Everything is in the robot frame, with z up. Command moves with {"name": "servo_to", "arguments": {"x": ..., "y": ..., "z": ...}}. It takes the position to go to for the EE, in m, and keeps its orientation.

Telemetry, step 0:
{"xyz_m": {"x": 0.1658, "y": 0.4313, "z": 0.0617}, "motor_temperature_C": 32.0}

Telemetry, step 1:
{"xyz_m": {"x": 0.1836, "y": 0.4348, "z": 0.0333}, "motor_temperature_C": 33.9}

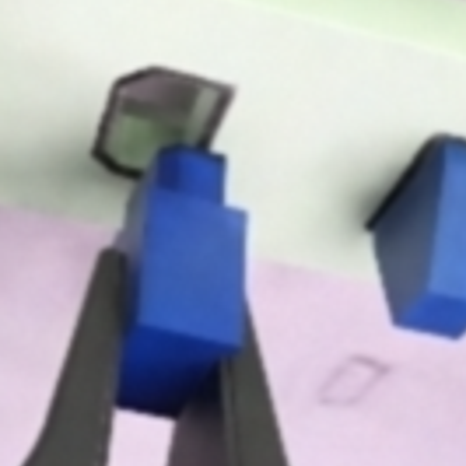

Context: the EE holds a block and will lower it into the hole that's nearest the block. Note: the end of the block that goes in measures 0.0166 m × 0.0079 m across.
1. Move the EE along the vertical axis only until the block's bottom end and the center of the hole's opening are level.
{"name": "servo_to", "arguments": {"x": 0.1836, "y": 0.4348, "z": 0.0290}}
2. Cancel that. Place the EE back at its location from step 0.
{"name": "servo_to", "arguments": {"x": 0.1658, "y": 0.4313, "z": 0.0617}}
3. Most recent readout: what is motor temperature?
33.9 C
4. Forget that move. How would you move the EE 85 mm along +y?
{"name": "servo_to", "arguments": {"x": 0.1836, "y": 0.5198, "z": 0.0333}}
